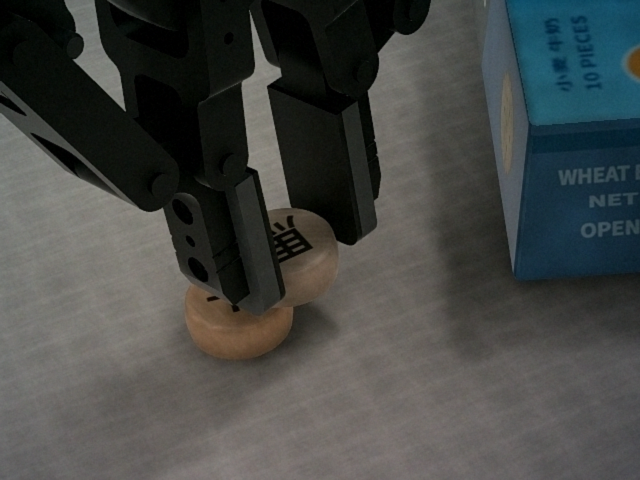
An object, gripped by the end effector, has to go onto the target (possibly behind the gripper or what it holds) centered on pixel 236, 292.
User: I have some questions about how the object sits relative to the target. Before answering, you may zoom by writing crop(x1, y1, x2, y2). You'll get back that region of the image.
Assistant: crop(150, 20, 530, 400)
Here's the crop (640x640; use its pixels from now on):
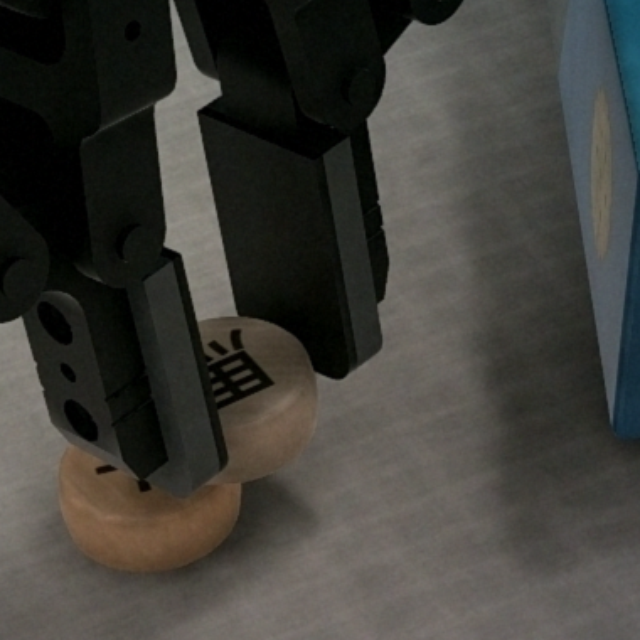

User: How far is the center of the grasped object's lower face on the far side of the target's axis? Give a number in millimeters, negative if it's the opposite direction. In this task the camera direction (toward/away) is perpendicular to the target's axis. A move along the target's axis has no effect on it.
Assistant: 0

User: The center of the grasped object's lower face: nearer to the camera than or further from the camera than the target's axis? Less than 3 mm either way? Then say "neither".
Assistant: neither

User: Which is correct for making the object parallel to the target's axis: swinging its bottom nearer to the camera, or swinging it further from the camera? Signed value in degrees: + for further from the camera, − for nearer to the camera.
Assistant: 1

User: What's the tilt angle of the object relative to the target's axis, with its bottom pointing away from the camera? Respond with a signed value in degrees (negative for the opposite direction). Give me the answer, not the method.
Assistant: -1

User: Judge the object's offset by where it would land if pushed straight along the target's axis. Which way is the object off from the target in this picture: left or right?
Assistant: right

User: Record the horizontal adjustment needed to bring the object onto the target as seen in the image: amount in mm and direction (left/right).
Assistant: 12 mm left
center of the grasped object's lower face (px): (230, 428)
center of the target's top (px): (145, 459)
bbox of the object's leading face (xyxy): [142, 370, 318, 488]
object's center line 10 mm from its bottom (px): (221, 373)
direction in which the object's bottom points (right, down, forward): [0.11, 0.76, 0.64]
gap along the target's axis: 3 mm
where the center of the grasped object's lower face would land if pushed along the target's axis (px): (232, 444)
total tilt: 1°
